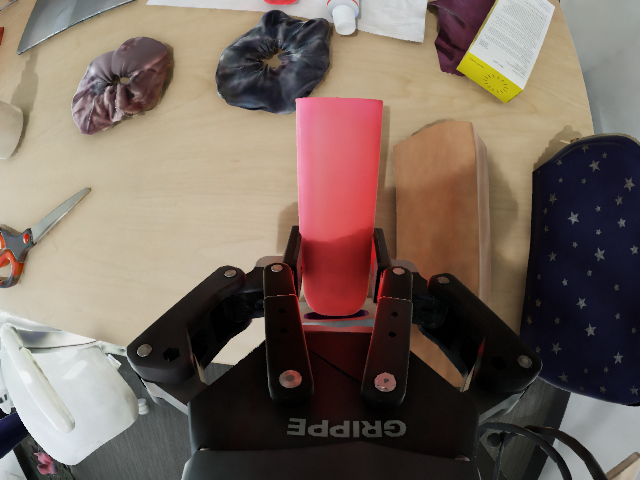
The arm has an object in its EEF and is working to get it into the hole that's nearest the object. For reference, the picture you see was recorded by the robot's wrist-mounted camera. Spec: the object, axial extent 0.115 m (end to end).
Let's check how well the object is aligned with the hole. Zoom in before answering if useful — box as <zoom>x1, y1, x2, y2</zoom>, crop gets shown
<zoom>150, 70, 500, 420</zoom>
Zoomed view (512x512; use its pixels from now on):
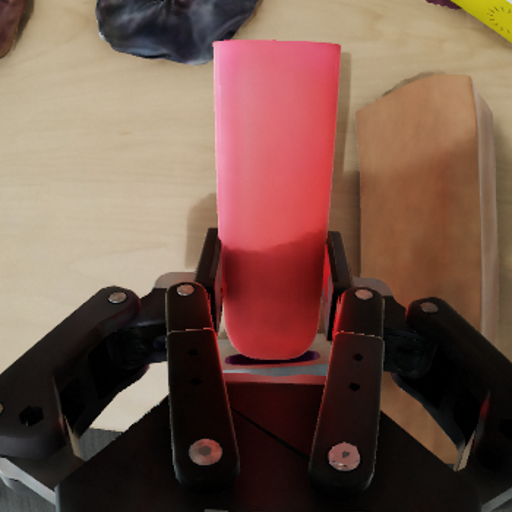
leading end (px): (271, 353)
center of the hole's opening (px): (272, 357)
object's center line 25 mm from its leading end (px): (273, 296)
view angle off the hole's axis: 75°
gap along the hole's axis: 4 mm
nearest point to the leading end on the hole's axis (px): (272, 349)
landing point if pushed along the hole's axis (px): (272, 361)
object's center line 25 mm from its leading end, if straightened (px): (268, 291)

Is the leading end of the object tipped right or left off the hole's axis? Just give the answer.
left

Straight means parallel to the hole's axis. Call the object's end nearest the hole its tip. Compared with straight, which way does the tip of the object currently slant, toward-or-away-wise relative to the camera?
Away from the camera

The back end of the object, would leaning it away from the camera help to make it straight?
Yes

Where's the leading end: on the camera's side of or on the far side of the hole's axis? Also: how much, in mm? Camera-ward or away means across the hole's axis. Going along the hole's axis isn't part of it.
Can't tell exactly from this view: probably between 11 mm to the camera's side and 1 mm to the camera's side. I'd look again from closer, or from another side.
